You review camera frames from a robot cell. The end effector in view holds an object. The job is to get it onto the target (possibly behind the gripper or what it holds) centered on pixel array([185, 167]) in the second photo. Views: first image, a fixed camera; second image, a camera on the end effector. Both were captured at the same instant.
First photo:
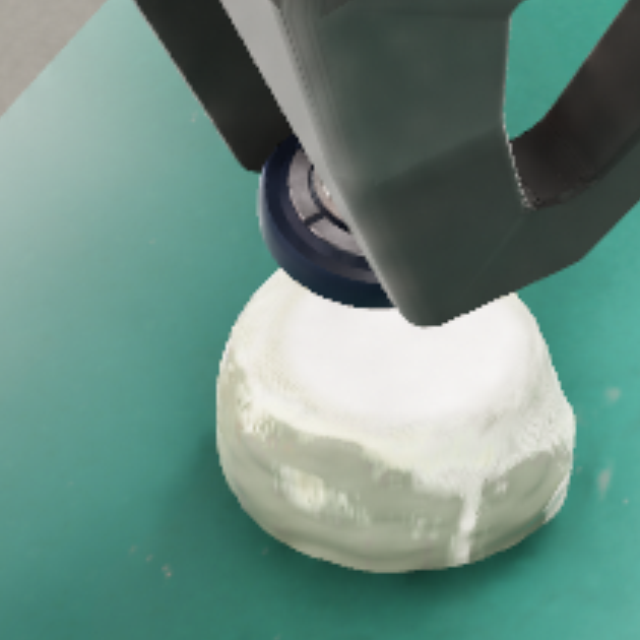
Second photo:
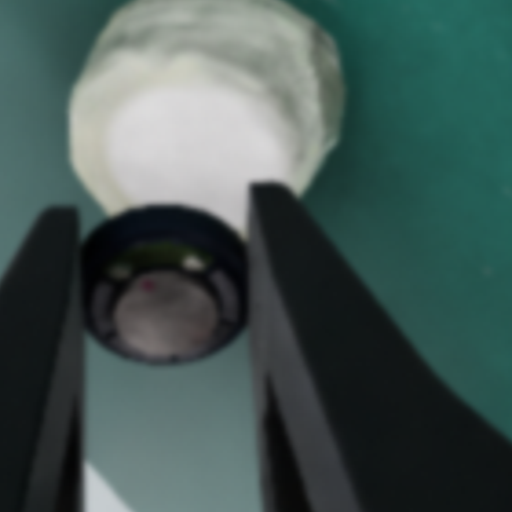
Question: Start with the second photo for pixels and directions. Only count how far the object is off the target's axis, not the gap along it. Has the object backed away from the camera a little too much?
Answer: Yes
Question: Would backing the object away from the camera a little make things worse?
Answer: Yes
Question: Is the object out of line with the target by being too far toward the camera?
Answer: No
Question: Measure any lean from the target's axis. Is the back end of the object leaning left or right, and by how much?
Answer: Right, 13.2°
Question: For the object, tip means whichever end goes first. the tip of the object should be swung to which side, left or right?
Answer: right
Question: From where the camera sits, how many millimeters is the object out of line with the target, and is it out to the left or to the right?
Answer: 0.8 mm, to the right
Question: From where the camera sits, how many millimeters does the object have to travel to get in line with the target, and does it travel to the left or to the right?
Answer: 0.8 mm, to the left
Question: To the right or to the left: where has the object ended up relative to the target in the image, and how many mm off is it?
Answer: To the right, 0.8 mm
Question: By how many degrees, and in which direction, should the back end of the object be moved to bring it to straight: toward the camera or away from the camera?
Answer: 3.1°, away from the camera
